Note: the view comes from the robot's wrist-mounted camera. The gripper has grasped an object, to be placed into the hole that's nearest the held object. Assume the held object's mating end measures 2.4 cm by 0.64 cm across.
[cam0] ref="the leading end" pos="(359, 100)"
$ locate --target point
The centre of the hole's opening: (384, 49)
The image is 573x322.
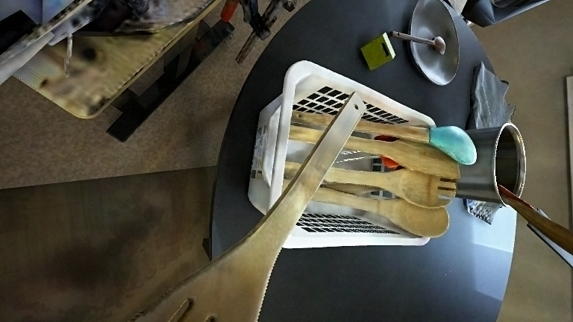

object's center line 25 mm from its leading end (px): (352, 110)
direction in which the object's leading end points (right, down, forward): [0.50, -0.59, 0.63]
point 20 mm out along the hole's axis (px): (382, 52)
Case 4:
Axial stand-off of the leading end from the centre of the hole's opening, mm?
Can't tell exactly from nearly end-on: about 195 to 244 mm. A side view would settle it.
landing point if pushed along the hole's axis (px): (389, 54)
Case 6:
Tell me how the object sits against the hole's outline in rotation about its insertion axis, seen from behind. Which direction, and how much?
Counterclockwise, 8 degrees
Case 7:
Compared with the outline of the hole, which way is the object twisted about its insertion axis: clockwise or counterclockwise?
It's twisted counterclockwise.
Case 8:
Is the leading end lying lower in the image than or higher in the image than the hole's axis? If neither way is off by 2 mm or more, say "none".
lower
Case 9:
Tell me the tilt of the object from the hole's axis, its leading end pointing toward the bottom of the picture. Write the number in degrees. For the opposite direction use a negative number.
-4
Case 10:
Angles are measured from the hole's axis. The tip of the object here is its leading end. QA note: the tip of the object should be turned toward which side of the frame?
Left
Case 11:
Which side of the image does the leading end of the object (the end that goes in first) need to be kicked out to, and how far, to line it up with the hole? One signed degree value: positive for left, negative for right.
3°
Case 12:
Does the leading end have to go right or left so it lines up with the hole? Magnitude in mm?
9.1 mm left
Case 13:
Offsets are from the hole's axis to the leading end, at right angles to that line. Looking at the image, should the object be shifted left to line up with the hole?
Yes
